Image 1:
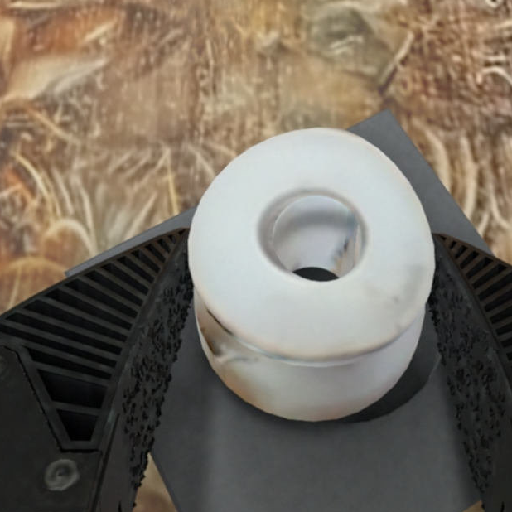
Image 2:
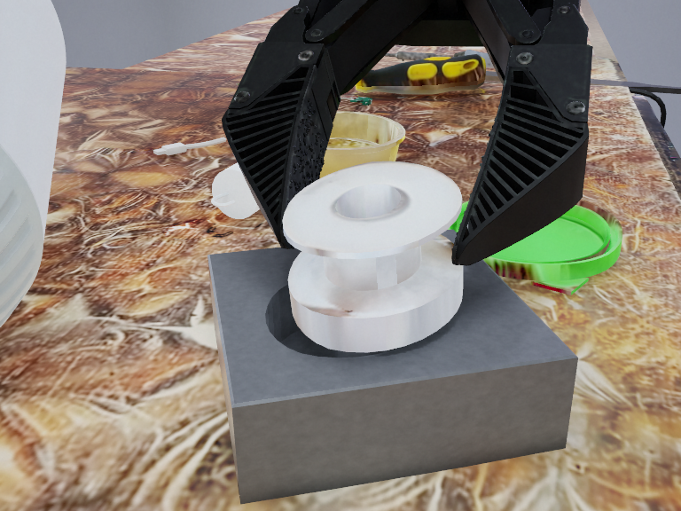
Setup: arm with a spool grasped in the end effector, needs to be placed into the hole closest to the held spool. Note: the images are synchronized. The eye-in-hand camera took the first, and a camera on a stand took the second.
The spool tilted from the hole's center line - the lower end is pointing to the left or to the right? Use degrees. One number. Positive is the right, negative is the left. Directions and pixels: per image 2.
4
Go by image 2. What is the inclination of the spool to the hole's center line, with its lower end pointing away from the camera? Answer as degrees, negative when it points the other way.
8
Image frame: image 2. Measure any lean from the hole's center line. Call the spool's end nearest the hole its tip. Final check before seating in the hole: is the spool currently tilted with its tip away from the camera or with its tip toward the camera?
It is tilted with its tip 8° away from the camera.
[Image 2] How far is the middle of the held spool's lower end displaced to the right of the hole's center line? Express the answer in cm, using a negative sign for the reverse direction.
0.75
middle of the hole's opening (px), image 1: (343, 302)
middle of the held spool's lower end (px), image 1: (313, 302)
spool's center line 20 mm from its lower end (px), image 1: (316, 259)
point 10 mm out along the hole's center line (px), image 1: (345, 289)
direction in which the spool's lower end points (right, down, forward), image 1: [-0.06, 0.60, 0.80]
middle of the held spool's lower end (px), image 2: (372, 293)
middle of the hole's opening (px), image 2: (347, 309)
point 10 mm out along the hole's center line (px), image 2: (347, 279)
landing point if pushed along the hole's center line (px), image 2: (372, 309)
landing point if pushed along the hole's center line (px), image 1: (312, 310)
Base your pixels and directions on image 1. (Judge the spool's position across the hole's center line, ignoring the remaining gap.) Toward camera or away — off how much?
2.5 mm toward the camera.
